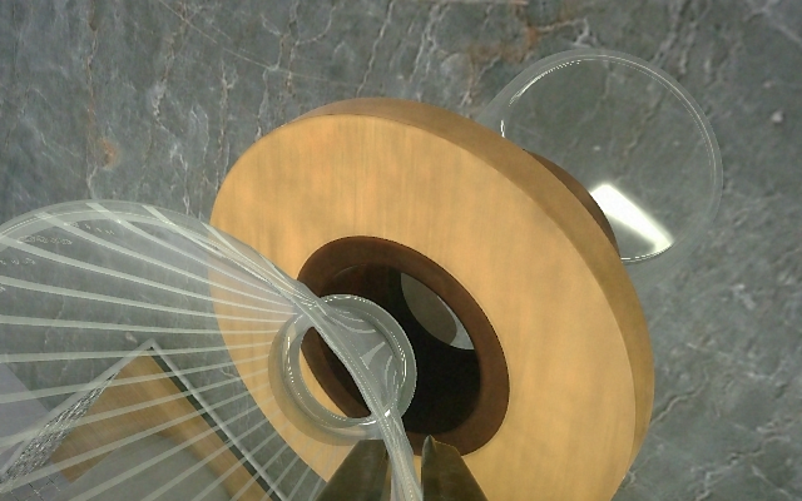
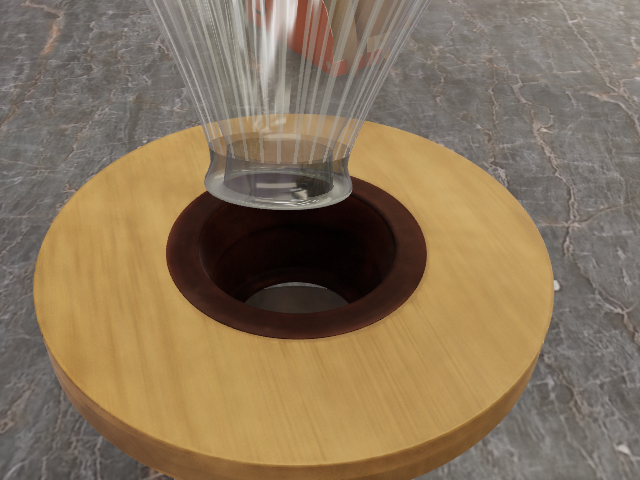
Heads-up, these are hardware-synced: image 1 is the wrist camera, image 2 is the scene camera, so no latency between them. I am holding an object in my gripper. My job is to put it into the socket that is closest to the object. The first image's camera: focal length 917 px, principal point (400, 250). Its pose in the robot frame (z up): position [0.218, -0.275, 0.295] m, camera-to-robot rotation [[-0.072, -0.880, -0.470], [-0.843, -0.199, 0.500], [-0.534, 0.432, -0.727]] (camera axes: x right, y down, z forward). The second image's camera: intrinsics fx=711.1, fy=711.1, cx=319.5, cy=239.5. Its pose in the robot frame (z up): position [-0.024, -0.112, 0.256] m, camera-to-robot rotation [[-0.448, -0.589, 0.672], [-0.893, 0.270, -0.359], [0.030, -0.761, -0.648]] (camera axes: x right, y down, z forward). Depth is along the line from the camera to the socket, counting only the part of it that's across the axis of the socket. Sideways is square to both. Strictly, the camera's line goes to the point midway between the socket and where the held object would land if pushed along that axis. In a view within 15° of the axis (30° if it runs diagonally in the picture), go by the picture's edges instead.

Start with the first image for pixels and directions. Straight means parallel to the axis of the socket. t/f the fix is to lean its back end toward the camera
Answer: false
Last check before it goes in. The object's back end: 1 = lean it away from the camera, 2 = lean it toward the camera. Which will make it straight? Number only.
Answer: 1
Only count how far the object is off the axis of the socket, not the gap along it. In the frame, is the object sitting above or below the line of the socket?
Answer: Above
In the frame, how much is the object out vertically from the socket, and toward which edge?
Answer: 4.9 mm, toward the top edge
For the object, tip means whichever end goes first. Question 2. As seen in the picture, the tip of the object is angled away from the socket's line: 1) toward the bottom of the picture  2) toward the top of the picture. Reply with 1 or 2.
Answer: 1
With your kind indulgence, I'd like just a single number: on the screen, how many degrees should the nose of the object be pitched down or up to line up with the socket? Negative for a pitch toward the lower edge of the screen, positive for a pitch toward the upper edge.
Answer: +4°
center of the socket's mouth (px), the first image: (393, 352)
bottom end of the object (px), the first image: (349, 364)
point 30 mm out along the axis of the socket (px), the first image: (319, 422)
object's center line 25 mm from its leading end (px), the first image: (298, 399)
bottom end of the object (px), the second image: (278, 189)
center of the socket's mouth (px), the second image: (297, 241)
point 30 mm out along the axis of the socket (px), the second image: (298, 133)
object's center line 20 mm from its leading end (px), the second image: (281, 101)
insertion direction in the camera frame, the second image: [-0.03, 0.76, 0.65]
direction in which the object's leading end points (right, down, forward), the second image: [-0.05, 0.94, 0.34]
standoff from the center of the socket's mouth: 13.5 mm
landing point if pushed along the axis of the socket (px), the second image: (279, 234)
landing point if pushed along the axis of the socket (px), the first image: (382, 335)
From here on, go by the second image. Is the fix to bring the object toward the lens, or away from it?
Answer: Toward the lens, 2.5 mm.
